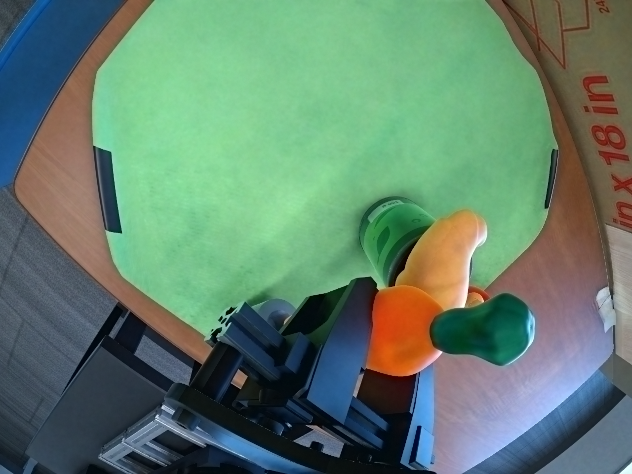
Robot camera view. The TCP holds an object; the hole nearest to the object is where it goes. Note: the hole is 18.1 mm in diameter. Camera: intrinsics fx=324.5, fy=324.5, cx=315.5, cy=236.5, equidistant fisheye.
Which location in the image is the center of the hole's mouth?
(280, 325)
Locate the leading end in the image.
(287, 324)
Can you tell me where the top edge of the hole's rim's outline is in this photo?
(276, 310)
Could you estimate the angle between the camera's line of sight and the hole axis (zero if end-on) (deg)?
36°
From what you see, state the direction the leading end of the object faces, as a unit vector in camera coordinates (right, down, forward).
[-0.54, 0.21, 0.82]
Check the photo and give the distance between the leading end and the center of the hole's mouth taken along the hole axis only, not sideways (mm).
11.4 mm
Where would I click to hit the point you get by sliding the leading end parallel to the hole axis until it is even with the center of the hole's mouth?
(275, 327)
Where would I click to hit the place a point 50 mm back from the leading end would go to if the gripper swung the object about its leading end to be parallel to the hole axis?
(358, 304)
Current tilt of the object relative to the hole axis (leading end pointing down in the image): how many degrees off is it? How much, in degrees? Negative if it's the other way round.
-8
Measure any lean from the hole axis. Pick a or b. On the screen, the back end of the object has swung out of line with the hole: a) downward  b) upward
a
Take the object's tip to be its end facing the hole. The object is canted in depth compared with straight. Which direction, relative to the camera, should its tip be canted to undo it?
Toward the camera
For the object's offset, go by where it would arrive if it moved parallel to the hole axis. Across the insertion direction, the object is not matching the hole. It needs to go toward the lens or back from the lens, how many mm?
Back from the lens, 3.4 mm.
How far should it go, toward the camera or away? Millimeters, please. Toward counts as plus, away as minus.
-3.4 mm
